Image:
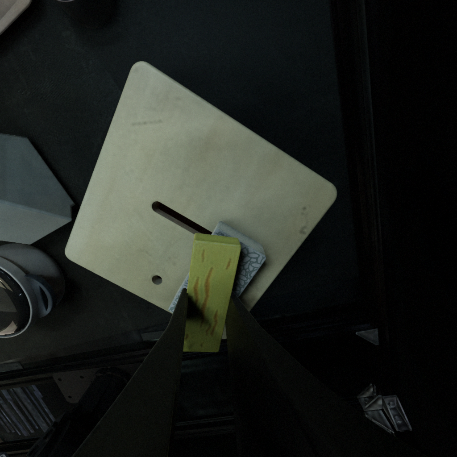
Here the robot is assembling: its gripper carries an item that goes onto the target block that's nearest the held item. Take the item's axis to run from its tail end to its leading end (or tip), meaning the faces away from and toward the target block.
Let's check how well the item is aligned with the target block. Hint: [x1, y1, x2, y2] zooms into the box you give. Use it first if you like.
[130, 160, 340, 370]
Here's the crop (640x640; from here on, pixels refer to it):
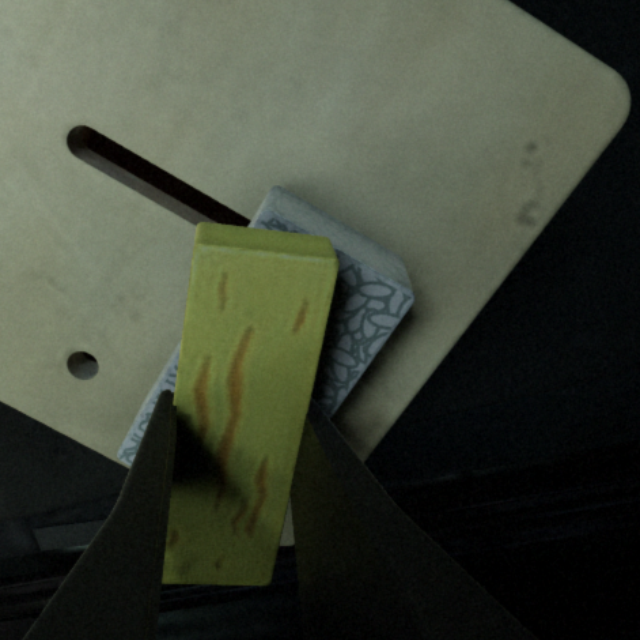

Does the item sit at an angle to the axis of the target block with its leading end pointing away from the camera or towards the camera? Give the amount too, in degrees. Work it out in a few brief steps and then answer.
If it were straight, the item would be seen about 35° from end-on
It's seen about 37° from end-on
Its tail end leans 37 - 35 = 2° away from the camera, so its leading end points towards the camera
So: 2° towards

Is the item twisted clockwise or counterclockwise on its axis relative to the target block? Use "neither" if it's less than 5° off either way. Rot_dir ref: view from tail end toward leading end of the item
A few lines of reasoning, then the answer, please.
Across its leading end, its midline runs from [173, 395] to [296, 404]
Matched to the target block, that would run from [180, 376] to [289, 421]
So it's rolled about 20° counterclockwise
So: counterclockwise

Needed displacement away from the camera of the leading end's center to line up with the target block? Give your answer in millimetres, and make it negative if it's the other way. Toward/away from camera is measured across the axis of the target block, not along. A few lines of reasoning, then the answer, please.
Leading end at [236, 399], target block at [256, 385]
Gap along the axis ≈ 6.8 mm
Pushed straight on, it lands at [241, 381]
Its miss has a component of 0.7 px towards the camera
Scale that way ≈ 4.05 px/mm
Offset = 0.7 / 4.05 = 0.2 mm
So: 0.2

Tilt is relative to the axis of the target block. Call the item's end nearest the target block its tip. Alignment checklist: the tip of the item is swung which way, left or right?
left

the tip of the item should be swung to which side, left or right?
right
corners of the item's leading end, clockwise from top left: [196, 219], [331, 236], [267, 543], [154, 539]
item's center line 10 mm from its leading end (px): [237, 433]
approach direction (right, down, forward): [0.05, -0.28, 0.96]
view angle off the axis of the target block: 33°
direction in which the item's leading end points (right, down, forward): [-0.12, -0.33, 0.94]
